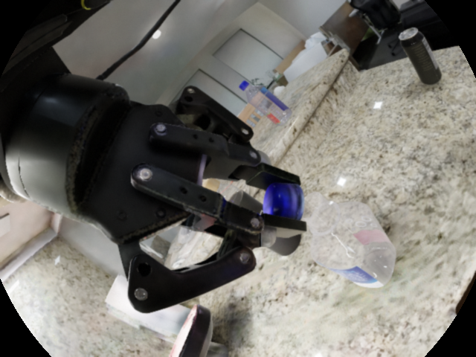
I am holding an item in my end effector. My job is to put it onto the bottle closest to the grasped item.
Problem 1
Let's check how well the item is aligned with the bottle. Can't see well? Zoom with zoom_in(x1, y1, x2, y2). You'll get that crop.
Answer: zoom_in(260, 160, 360, 260)
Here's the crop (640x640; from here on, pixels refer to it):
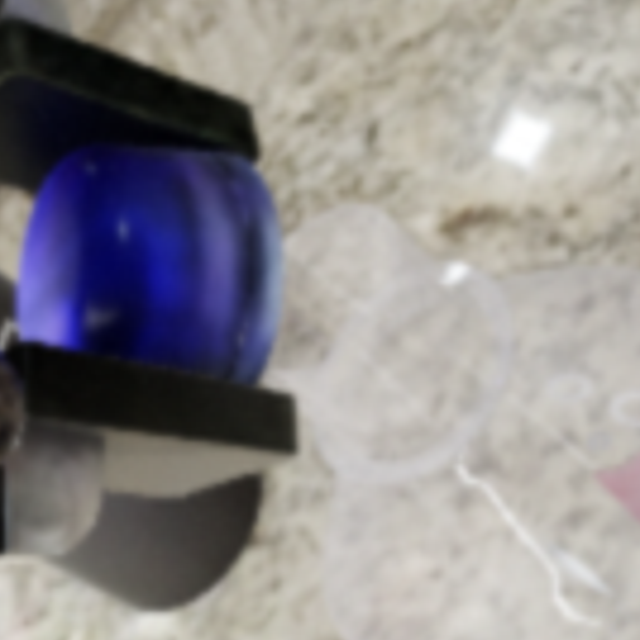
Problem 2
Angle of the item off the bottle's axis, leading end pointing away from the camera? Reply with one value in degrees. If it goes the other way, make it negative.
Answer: -2.0
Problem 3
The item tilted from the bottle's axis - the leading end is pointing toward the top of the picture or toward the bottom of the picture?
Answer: Up
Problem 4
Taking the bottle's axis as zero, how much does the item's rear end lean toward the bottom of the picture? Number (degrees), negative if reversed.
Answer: 29.1
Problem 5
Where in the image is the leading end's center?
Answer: (217, 288)
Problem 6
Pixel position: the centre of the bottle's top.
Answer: (316, 291)
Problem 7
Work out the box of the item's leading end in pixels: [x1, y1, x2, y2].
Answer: [162, 155, 286, 422]
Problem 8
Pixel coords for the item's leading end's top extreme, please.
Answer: (247, 159)
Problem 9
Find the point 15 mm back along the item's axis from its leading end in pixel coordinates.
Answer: (96, 279)
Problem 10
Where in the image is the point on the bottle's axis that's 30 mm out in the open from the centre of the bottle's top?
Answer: (147, 154)
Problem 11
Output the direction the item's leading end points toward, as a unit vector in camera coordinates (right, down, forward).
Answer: [0.98, 0.11, 0.14]
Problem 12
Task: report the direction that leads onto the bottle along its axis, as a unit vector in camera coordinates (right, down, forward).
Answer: [0.79, 0.56, 0.25]
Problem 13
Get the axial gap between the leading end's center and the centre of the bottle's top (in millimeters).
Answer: 12.8
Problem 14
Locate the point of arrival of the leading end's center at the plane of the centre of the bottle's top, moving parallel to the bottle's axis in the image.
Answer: (286, 341)
